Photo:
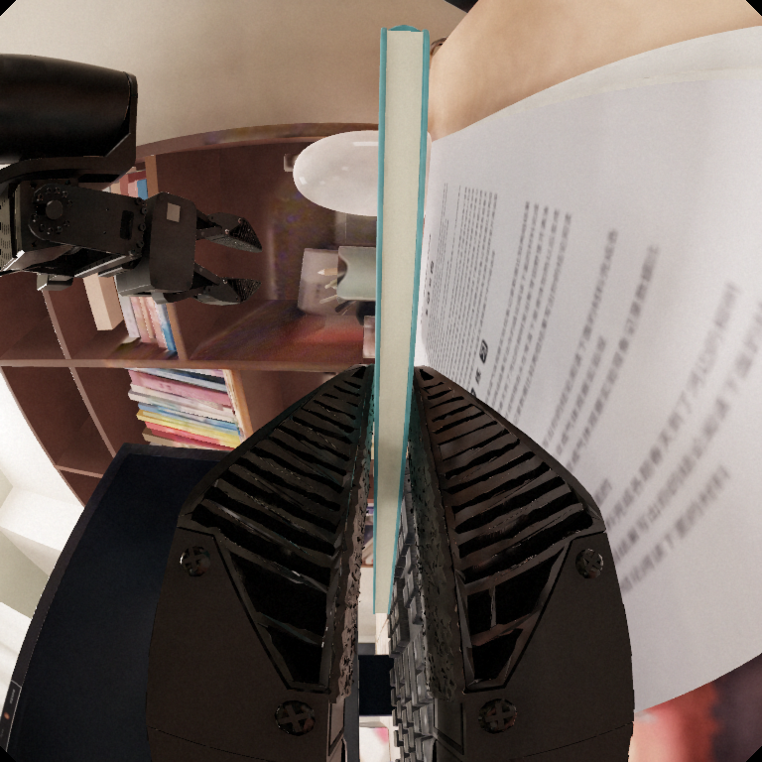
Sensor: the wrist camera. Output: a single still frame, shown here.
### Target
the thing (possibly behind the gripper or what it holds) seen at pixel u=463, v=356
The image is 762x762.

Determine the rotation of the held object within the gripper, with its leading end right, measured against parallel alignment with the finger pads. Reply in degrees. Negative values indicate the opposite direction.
+90

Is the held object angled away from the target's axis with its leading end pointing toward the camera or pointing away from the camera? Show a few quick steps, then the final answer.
If it were straight, the held object would be seen about 85° from end-on
It's seen about 88° from end-on
Its tail end leans 88 - 85 = 3° away from the camera, so its leading end points toward the camera
Final answer: Toward

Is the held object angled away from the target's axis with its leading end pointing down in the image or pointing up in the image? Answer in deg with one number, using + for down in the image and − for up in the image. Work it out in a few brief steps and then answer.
Leading end at (392, 295)
10 mm back along its center line: (370, 295)
If it were straight, that would be at (370, 294)
The difference has a component of 0.3 px down in the image
At about 2.18 px/mm, that's 0.3 / 2.18 = 0.1 mm
Its tail end leans asin(0.1 / 10) = 1° that way, so its leading end points up in the image
Final answer: -1

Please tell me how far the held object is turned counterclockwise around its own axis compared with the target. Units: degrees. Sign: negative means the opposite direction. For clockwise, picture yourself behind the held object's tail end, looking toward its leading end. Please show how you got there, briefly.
Across its leading end, its midline runs from (388, 426) to (398, 122)
Matched to the target, that would run from (388, 427) to (398, 122)
So it's rolled about 0°
Final answer: 0

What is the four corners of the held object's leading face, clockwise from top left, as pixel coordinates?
(430, 22), (389, 616), (386, 339), (392, 141)

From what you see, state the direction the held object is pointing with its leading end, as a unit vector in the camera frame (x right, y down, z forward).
[1.00, 0.02, 0.00]

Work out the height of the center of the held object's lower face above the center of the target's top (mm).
34.1 mm

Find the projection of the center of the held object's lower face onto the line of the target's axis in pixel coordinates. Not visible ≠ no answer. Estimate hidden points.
(391, 353)

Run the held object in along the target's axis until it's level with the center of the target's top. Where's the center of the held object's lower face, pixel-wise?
(465, 300)
